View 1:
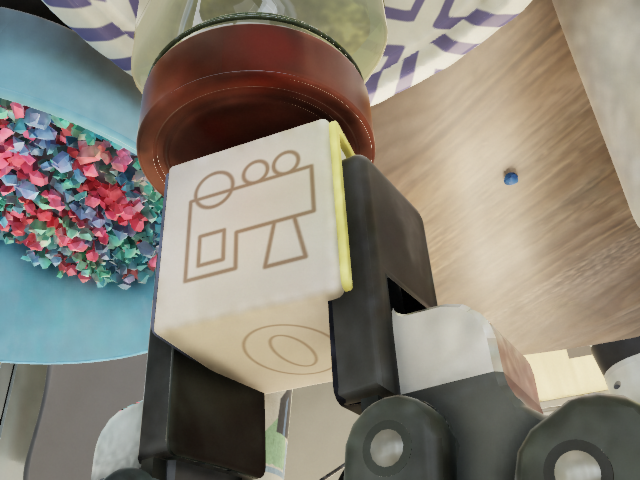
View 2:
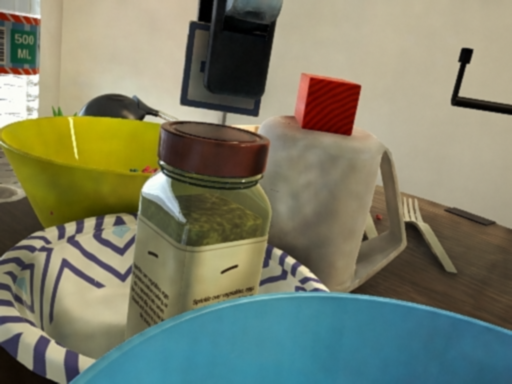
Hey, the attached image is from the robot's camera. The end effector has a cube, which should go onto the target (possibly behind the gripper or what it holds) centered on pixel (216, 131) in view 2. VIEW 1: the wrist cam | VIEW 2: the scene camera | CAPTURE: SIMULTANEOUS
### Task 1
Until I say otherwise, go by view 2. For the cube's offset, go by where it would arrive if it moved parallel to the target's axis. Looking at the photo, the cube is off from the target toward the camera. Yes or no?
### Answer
No
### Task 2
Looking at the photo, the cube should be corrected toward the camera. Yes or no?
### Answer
Yes
